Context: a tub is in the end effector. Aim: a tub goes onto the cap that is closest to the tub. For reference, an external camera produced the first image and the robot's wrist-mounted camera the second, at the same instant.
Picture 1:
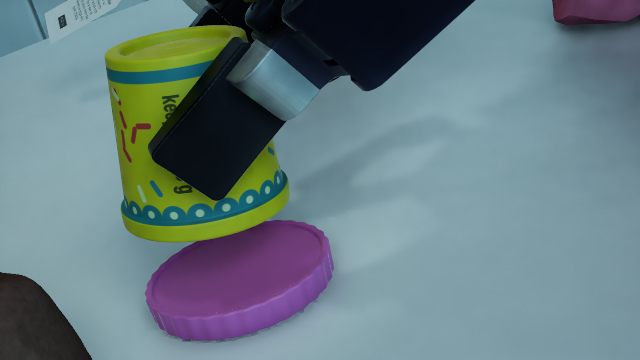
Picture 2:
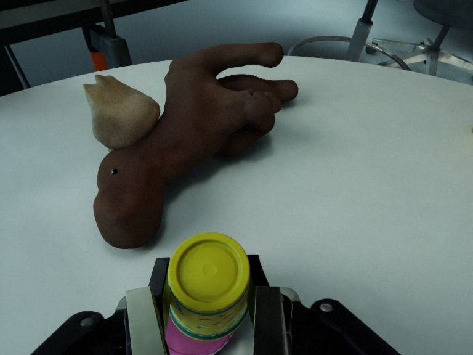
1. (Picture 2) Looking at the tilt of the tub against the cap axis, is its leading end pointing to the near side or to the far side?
far side
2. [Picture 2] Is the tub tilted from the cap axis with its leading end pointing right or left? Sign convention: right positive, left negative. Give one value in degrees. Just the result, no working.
1
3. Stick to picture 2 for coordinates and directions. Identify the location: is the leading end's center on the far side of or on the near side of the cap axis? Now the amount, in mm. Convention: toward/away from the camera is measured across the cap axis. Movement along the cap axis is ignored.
far side, 1.8 mm
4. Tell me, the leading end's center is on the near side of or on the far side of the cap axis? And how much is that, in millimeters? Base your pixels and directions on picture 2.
far side, 1.8 mm
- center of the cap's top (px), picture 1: (237,268)
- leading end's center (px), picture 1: (207,206)
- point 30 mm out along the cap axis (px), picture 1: (205,170)
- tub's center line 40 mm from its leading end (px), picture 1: (180,67)
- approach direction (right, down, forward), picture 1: [0.25, 0.90, 0.37]
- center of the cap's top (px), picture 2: (194,310)
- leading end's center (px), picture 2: (209,296)
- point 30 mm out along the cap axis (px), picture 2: (193,291)
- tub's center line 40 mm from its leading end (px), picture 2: (209,273)
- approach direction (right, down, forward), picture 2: [-0.07, 0.66, 0.75]
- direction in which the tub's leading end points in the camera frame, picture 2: [-0.07, 0.56, 0.82]
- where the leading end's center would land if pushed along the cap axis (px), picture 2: (209,306)
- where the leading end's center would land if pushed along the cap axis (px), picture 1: (224,258)
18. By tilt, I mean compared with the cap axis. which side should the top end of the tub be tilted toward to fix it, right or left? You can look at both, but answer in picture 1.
left
